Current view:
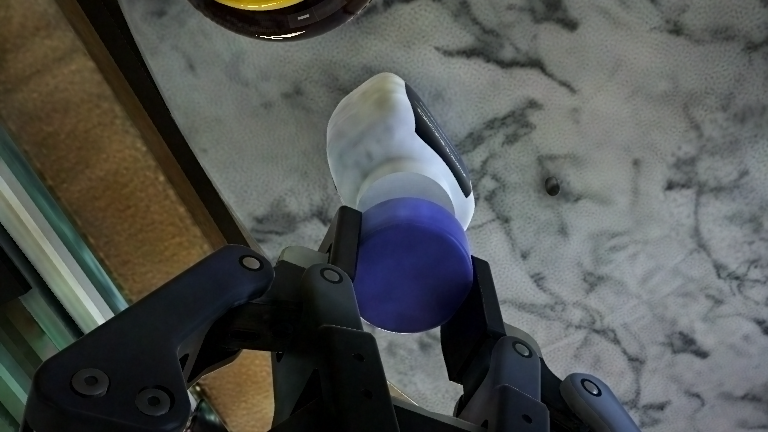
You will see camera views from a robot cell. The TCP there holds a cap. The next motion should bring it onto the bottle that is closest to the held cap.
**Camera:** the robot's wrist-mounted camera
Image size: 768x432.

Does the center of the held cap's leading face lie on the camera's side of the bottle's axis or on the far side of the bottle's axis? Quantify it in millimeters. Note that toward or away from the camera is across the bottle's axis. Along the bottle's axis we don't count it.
Far side, 2 mm
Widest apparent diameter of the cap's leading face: 125 px
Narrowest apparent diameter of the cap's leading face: 110 px
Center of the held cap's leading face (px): (406, 254)
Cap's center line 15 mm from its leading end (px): (407, 281)
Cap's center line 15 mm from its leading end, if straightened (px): (407, 276)
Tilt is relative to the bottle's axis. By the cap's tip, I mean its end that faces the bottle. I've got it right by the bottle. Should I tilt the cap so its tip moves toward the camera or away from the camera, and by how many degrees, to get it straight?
Tip away from the camera, 6°
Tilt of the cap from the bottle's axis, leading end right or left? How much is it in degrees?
Right, 1°
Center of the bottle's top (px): (405, 220)
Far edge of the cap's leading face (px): (410, 307)
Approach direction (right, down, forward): [0.00, -0.36, 0.93]
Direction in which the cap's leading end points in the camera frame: [0.01, -0.46, 0.89]
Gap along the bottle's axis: 24 mm
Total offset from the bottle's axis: 2 mm
